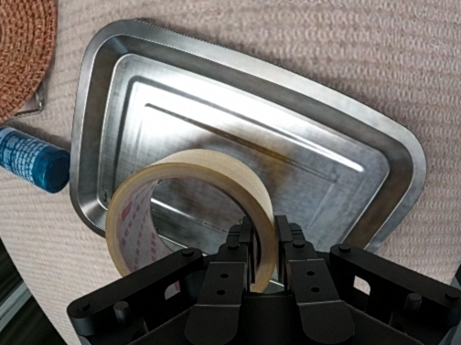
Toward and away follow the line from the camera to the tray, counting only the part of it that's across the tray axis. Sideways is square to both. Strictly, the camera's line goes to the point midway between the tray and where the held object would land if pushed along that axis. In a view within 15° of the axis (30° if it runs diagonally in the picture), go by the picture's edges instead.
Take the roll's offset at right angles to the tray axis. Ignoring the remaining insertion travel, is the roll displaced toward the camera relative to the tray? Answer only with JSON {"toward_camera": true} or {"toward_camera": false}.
{"toward_camera": false}
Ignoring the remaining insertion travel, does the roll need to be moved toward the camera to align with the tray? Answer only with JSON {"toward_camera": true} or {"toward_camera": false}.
{"toward_camera": true}
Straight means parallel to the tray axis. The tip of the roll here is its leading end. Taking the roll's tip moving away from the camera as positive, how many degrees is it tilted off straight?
14°
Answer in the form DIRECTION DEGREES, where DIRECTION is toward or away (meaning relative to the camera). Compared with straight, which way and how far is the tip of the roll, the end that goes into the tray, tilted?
away 14
